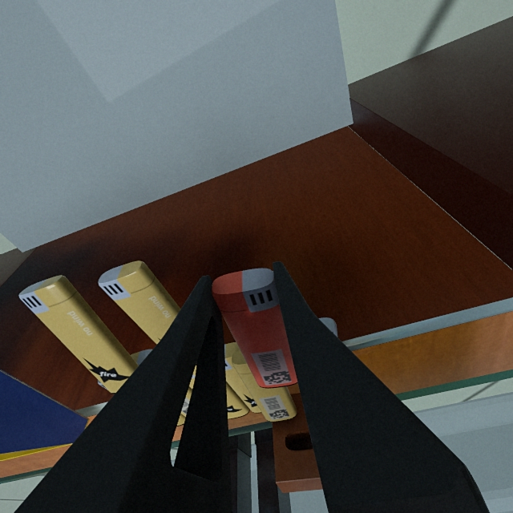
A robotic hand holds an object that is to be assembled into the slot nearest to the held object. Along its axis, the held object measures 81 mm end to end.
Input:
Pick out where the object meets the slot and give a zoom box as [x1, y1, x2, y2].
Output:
[130, 210, 420, 500]
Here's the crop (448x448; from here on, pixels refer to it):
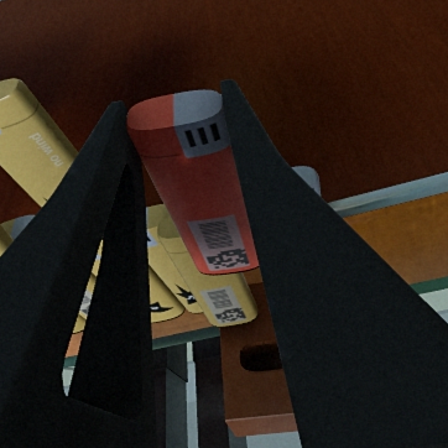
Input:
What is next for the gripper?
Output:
Swing the object's tail end 4° away from the viewer, pivoting on its leading end. Shift the object 3.6 mm toward the viewer. Then guide it straight in.
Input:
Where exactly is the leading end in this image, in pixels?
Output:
[230, 258]
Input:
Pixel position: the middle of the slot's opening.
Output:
[267, 355]
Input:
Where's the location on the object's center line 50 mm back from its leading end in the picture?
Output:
[201, 181]
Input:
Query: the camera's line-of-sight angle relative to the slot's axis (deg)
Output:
19°
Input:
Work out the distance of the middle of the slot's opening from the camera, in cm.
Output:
24.7 cm
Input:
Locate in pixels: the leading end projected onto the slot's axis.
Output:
[233, 267]
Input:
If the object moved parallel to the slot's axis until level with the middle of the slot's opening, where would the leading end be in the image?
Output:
[264, 347]
